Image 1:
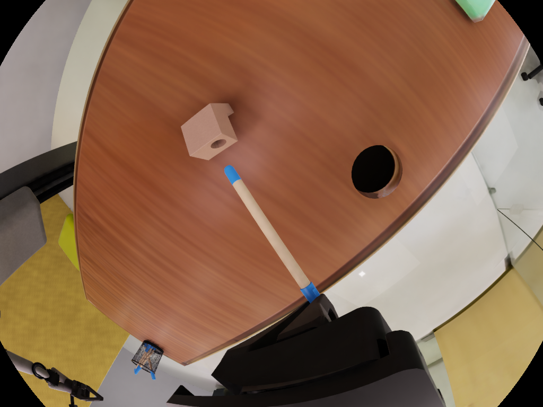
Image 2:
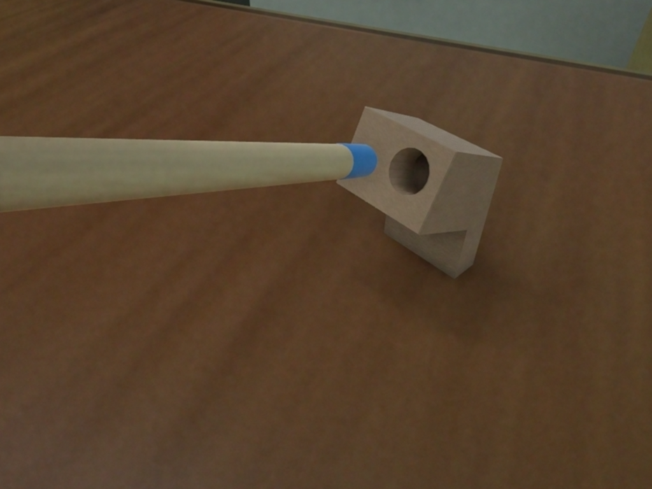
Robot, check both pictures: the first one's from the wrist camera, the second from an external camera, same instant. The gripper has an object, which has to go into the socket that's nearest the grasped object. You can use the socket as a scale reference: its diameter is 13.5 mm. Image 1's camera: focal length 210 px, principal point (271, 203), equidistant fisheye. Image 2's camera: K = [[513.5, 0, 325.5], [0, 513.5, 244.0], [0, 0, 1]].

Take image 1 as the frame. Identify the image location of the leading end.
(227, 167)

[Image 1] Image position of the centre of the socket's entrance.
(218, 143)

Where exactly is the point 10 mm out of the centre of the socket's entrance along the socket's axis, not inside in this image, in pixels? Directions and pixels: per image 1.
(222, 154)

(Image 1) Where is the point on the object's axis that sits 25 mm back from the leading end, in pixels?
(244, 194)

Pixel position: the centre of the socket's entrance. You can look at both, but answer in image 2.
(408, 171)

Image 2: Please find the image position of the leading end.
(366, 160)

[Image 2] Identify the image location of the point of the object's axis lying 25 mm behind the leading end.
(313, 162)

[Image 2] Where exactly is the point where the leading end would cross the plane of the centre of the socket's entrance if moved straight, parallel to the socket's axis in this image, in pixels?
(415, 164)

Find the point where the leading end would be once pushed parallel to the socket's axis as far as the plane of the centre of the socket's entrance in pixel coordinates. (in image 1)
(217, 142)

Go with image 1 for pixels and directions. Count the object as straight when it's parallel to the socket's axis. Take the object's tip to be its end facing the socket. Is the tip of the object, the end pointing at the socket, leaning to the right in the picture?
No

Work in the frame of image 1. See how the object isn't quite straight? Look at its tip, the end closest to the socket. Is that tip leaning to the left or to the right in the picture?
Left

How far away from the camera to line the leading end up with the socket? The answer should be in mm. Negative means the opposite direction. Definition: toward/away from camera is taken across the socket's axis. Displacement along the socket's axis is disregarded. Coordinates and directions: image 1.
+2.8

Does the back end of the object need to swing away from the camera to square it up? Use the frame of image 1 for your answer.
Yes

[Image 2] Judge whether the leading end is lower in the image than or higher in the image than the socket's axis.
Higher

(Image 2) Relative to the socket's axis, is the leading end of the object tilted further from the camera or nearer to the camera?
Further
